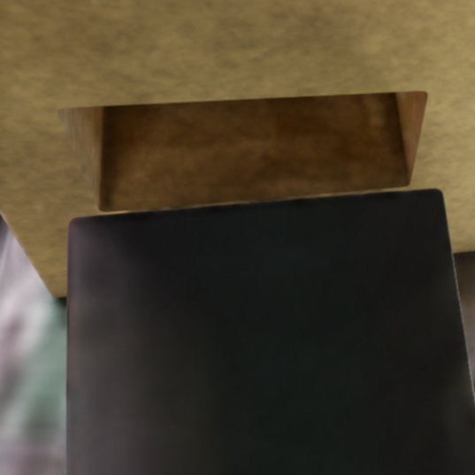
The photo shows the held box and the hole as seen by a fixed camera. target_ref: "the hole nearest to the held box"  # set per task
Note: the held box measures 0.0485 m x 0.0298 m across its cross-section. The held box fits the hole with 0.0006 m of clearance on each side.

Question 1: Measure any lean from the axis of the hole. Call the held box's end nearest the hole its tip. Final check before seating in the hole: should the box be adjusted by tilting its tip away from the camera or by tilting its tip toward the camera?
It should be adjusted by tilting its tip 4° away from the camera.
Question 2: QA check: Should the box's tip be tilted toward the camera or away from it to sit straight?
The tip should be tilted 4° away from the camera.
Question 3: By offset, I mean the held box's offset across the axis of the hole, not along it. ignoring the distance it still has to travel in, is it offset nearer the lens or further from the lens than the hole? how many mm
further from the lens, 2 mm
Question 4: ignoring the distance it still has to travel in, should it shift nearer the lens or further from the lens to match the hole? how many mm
nearer the lens, 2 mm
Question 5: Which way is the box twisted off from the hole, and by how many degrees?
Clockwise, 2°
